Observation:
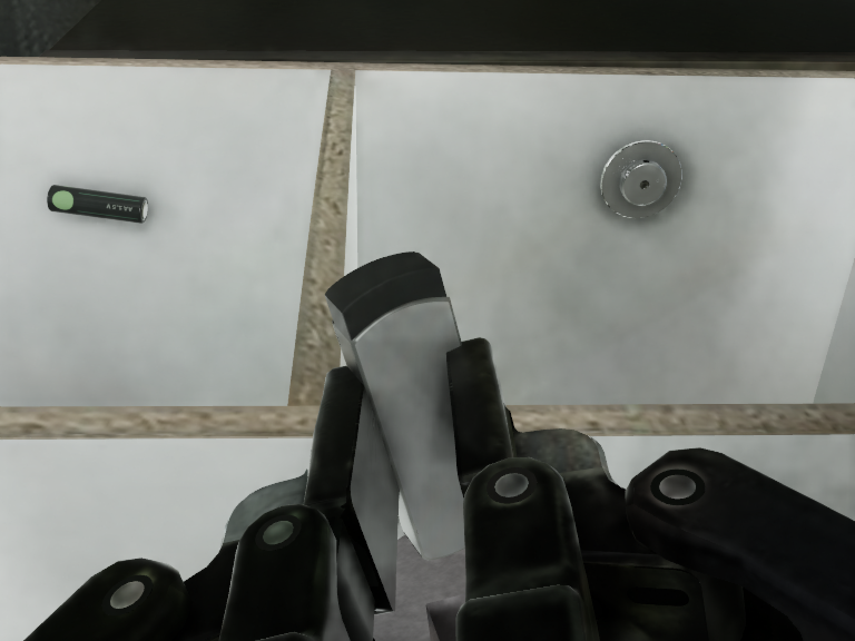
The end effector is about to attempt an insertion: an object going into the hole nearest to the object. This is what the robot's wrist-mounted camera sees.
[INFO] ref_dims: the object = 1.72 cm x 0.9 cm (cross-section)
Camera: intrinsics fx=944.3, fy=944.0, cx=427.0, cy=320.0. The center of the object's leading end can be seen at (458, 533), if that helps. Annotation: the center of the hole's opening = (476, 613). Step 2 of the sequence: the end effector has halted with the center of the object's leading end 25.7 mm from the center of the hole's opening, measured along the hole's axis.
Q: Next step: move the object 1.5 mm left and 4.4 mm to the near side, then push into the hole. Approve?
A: Not yet. That move goes the wrong way. Turn the object 20° clockwise, as seen from its back end. Shift the object 1.5 mm left and 4.4 mm to the far side. Then guide it straight in.
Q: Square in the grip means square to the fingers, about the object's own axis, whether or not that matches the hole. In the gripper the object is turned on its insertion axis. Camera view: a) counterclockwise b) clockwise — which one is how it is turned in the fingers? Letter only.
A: a
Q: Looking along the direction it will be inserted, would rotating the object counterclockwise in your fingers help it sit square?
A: No
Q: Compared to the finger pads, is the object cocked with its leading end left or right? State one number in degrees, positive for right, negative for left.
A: 0
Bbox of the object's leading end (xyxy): [411, 501, 505, 567]
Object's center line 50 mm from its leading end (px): (387, 300)
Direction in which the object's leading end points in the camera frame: [0.24, 0.84, 0.50]
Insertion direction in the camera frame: [0.25, 0.83, 0.51]
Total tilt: 1°
